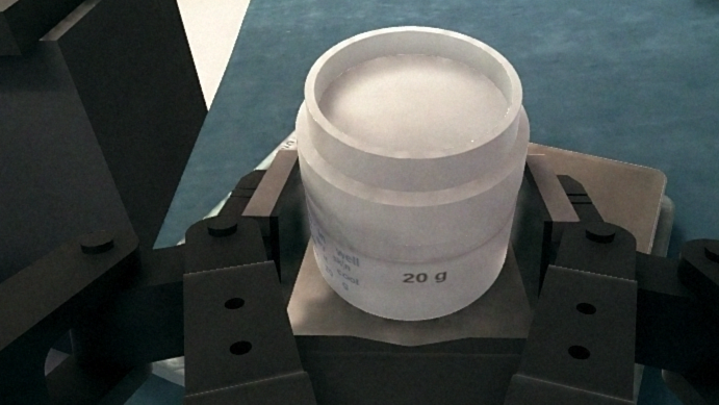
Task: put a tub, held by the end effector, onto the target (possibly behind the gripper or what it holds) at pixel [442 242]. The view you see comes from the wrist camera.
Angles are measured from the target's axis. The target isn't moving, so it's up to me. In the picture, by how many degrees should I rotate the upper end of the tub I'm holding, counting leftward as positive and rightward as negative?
5°
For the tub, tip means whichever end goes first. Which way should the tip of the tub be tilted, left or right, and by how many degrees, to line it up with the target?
Right, 5 degrees
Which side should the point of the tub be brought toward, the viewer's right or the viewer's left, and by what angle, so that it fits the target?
The viewer's right, 5°
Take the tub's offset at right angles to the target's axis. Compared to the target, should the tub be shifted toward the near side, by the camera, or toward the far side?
Toward the far side, 5.0 mm.
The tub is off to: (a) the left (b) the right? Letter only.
a
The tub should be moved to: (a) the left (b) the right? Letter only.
b
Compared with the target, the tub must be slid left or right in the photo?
Right
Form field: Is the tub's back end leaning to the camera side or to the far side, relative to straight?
The back end leans 6° to the camera side.
